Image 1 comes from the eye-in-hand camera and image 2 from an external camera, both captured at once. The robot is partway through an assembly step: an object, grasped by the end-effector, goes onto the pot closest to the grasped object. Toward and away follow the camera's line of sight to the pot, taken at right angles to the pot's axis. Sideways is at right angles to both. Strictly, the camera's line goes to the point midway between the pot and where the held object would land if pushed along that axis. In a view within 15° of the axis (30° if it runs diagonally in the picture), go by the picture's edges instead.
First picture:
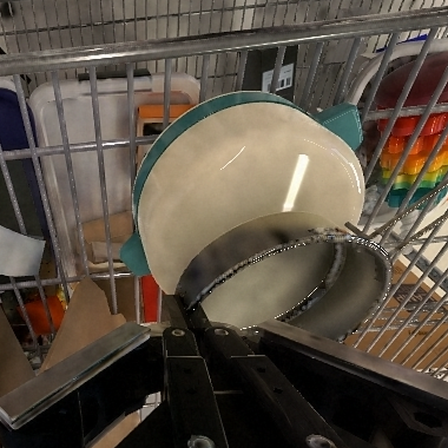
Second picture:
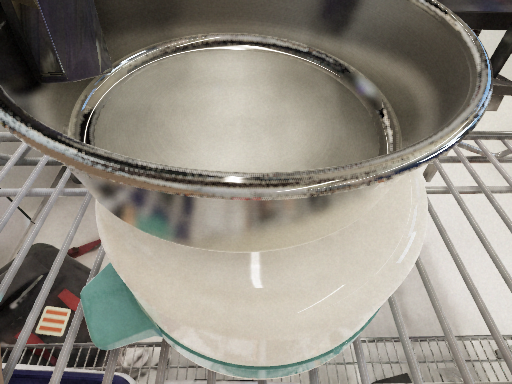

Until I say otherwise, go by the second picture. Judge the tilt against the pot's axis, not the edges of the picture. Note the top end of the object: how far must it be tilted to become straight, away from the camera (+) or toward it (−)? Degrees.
2°
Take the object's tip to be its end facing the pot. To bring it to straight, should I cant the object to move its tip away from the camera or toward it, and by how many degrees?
Tip toward the camera, 2°
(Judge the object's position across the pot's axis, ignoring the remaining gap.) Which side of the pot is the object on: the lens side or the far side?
the lens side
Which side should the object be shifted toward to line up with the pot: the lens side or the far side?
the far side
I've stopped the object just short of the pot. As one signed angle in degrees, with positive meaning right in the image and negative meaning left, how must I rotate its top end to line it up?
-3°
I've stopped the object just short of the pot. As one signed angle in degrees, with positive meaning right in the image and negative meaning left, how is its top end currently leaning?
3°
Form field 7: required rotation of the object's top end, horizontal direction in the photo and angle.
Left, 3°
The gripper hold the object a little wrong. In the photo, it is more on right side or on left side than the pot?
Left side
